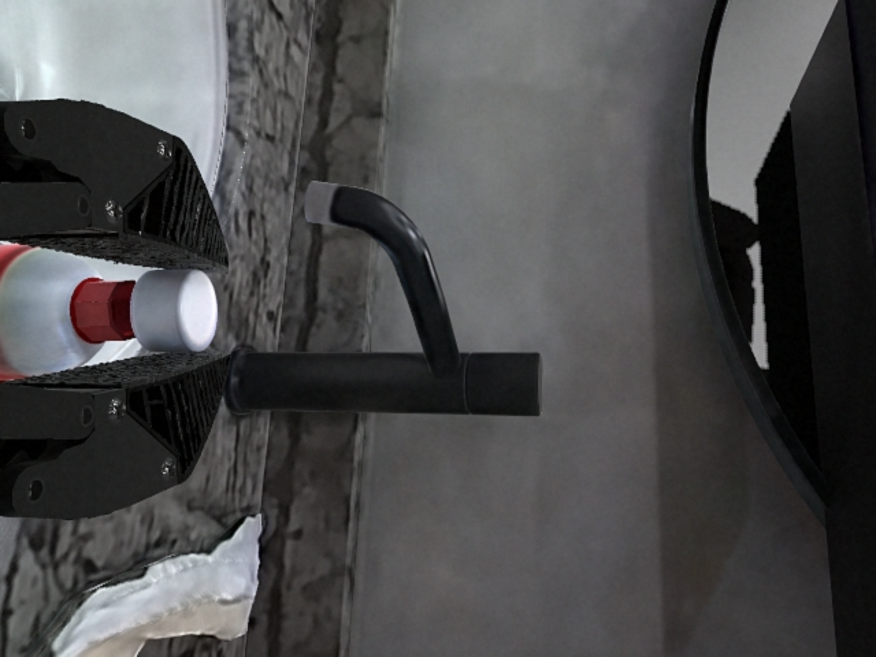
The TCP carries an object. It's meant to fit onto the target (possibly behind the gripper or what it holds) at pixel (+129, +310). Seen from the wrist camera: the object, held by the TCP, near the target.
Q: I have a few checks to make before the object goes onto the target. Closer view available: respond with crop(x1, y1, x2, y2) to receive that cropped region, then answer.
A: crop(50, 180, 230, 360)
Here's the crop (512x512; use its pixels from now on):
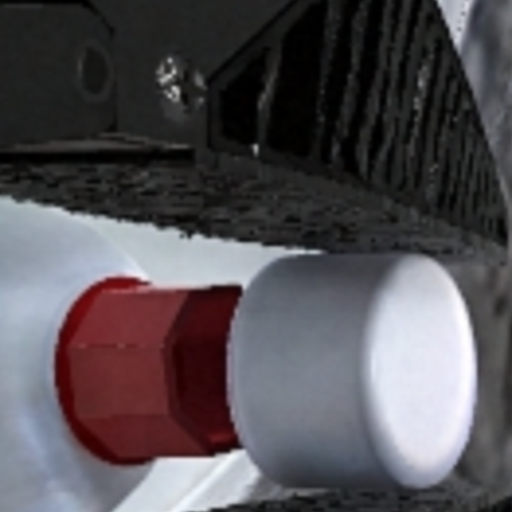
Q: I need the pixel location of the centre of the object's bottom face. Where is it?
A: (286, 372)
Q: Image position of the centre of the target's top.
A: (225, 369)
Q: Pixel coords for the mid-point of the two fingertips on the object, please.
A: (469, 372)
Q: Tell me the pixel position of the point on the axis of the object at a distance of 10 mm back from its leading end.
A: (384, 372)
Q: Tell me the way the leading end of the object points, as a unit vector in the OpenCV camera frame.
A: [-1.00, 0.00, 0.09]
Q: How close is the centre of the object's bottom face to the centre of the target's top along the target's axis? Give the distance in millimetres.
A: 10 mm
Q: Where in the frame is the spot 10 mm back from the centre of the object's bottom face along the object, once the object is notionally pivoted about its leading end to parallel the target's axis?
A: (375, 370)
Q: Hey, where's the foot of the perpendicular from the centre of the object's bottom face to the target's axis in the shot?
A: (310, 367)
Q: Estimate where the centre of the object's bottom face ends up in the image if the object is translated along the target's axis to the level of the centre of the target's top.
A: (199, 374)
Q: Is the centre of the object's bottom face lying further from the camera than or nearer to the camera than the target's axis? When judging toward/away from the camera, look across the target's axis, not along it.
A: Nearer
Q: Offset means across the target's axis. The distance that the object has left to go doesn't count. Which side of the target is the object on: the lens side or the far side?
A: the lens side
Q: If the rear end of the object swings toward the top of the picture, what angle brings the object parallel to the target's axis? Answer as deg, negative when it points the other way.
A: 1
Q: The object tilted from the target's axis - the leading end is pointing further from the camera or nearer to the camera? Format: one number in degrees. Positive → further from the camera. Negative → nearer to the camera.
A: -9
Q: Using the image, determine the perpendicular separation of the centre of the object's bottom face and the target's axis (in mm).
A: 4 mm
